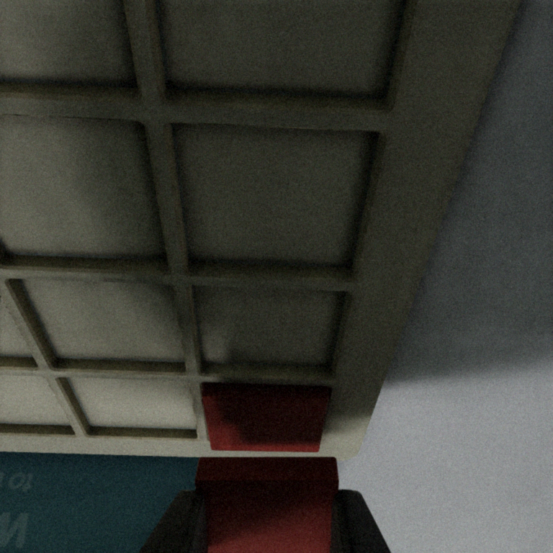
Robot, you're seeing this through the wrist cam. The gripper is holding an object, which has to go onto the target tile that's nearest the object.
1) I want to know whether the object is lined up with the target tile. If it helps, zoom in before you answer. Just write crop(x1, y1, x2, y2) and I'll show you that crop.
crop(180, 333, 400, 553)
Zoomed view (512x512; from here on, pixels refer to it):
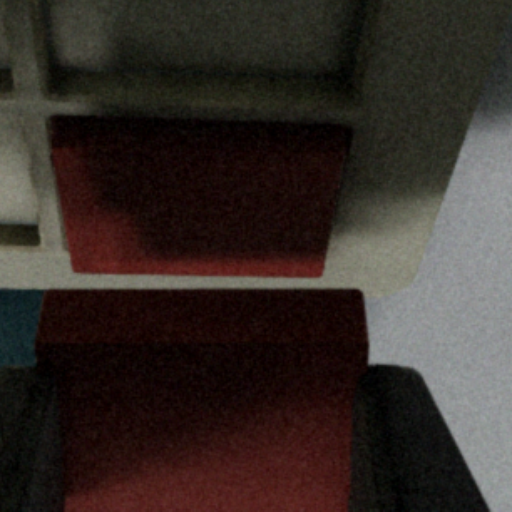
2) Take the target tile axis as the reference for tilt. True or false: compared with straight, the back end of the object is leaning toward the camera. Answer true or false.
true
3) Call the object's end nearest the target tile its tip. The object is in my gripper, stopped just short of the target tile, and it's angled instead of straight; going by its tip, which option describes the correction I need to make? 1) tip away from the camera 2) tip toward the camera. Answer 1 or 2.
2
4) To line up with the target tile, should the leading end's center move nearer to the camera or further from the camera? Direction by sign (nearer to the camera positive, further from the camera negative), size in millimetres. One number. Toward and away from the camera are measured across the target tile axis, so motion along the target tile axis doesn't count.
-0.6
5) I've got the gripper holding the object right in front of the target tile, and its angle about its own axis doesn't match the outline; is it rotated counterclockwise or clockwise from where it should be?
It's rotated 2° counterclockwise from where it should be.
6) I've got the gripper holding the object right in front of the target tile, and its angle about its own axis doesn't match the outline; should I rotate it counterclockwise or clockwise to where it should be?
Rotate it 2° clockwise.
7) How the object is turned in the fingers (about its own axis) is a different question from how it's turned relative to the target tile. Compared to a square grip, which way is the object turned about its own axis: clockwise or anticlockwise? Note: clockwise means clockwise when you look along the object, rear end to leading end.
anticlockwise
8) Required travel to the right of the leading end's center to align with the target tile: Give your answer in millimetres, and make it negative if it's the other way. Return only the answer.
-1.1
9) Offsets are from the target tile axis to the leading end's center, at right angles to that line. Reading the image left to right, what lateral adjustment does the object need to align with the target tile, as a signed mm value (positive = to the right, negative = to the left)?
-1.1 mm
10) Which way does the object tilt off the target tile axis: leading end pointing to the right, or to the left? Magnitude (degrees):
0°
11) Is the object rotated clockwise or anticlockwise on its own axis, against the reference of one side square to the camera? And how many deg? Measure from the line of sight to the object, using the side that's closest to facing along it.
2° anticlockwise
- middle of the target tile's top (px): x=197, y=219
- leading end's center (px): x=206, y=394
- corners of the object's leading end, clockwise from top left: x=42, y=286, x=363, y=286, x=351, y=490, x=66, y=490
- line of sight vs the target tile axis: 63°
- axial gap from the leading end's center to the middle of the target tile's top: 15.9 mm
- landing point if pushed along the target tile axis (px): x=209, y=216
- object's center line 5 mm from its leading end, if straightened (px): x=204, y=458
